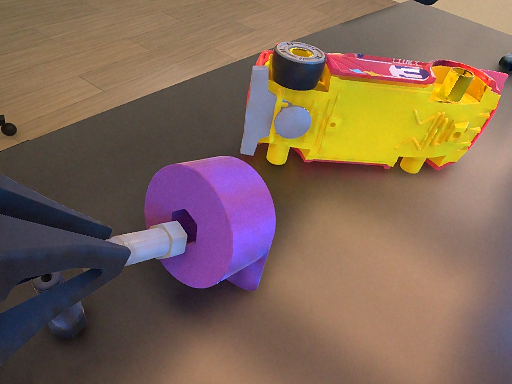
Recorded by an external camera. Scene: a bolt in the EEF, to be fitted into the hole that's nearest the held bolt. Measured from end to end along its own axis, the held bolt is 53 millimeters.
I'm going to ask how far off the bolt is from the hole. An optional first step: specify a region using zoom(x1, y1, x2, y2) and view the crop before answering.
zoom(110, 180, 230, 300)
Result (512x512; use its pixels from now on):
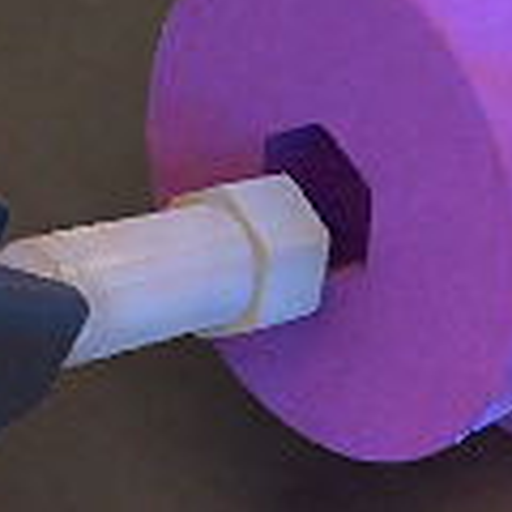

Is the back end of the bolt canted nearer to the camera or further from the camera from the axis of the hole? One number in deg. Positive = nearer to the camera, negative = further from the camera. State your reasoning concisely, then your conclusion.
Leading end at [274, 248]
20 mm back along its center line: [154, 277]
If it were straight, that would be at [147, 296]
The difference has a component of 11.2 px nearer to the camera
At about 4.64 px/mm, that's 11.2 / 4.64 = 2.4 mm
Its back end leans asin(2.4 / 20) = 7° that way, so its leading end points further from the camera
=> 7

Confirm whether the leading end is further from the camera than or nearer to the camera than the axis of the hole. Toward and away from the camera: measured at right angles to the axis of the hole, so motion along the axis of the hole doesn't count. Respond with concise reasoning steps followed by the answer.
Leading end at [274, 248], hole at [314, 203]
Gap along the axis ≈ 3.0 mm
Pushed straight in, it lands at [291, 241]
Its miss has a component of 34.3 px further from the camera
Scale that way ≈ 4.77 px/mm
Offset = 34.3 / 4.77 = 7.2 mm
=> Further

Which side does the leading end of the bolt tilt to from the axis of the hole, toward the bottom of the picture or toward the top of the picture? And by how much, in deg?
5° down
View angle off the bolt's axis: 47°
